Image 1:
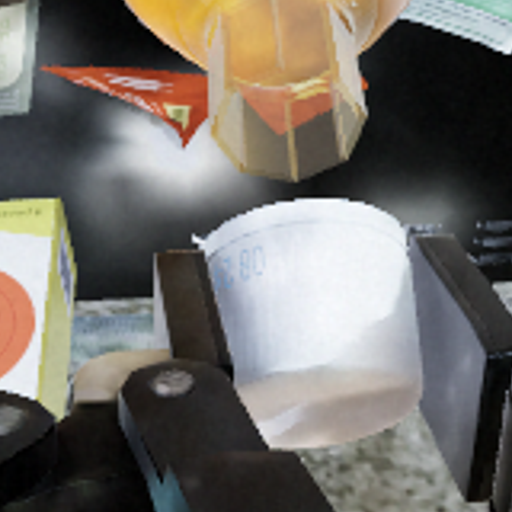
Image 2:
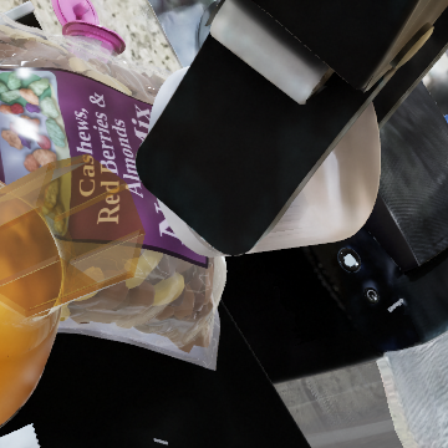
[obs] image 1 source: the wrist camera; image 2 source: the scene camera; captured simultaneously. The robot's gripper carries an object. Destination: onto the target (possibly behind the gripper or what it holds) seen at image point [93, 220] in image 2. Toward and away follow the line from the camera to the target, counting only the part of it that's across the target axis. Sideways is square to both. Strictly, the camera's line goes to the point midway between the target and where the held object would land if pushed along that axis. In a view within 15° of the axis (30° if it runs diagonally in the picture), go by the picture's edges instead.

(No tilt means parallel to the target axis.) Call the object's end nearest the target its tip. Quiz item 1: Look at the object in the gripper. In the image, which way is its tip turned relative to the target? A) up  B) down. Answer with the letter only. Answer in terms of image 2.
A
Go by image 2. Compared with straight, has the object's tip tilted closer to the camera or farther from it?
Closer to the camera.
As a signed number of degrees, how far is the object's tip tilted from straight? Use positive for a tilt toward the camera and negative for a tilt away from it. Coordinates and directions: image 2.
+3°
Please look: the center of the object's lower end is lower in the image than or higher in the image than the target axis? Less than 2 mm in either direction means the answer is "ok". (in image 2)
ok
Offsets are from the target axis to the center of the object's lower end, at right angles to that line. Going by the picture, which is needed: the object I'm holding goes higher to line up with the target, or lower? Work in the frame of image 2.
lower
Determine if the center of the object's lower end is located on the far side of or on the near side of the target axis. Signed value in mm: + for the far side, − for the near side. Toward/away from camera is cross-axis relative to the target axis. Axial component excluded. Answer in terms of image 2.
0
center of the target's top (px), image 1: (288,127)
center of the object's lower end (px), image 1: (301,256)
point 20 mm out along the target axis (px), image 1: (298,216)
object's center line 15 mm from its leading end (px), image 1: (311,350)
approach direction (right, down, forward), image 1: [0.05, -0.73, 0.68]
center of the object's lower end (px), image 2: (205,162)
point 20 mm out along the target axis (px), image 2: (171,184)
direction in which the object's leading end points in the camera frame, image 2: [-0.78, 0.06, 0.62]
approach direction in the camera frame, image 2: [-0.68, 0.22, 0.70]
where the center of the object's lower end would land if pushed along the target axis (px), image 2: (89,217)
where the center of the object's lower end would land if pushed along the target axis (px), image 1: (286,123)
